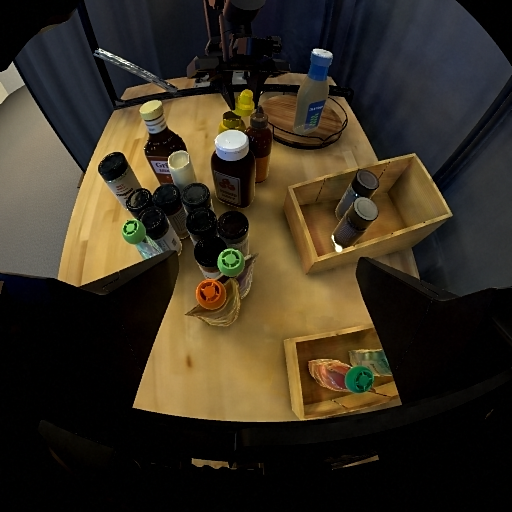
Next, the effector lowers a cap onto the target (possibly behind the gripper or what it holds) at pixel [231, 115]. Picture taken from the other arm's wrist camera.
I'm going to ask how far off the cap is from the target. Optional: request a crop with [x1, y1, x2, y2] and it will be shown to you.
[190, 40, 290, 140]
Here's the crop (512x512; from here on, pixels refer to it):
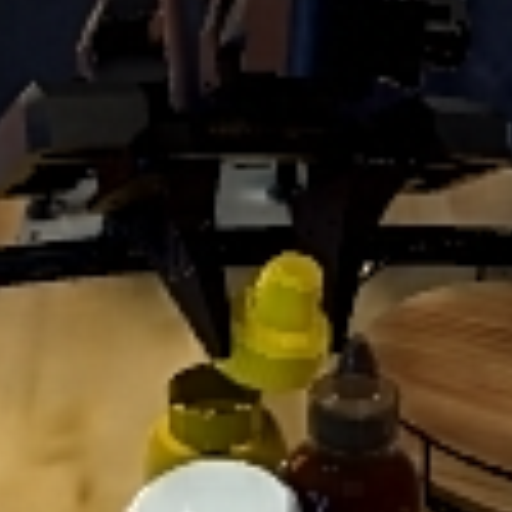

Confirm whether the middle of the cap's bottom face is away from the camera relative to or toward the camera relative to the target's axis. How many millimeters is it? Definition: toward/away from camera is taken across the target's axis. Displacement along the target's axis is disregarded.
Can't tell exactly from this view: probably between 5.0 mm away and 19.0 mm away. I'd look again from closer, or from another side.
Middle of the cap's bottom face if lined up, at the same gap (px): [213, 373]

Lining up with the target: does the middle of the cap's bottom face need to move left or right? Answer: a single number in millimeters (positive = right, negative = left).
-18.6
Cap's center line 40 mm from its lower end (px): [295, 273]
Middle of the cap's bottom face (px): [265, 358]

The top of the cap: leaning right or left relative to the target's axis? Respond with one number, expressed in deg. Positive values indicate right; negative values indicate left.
15

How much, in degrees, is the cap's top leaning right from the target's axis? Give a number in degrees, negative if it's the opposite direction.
15
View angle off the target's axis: 55°
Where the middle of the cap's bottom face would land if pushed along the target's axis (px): [265, 372]
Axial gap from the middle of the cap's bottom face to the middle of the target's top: 6.7 mm
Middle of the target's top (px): [214, 387]
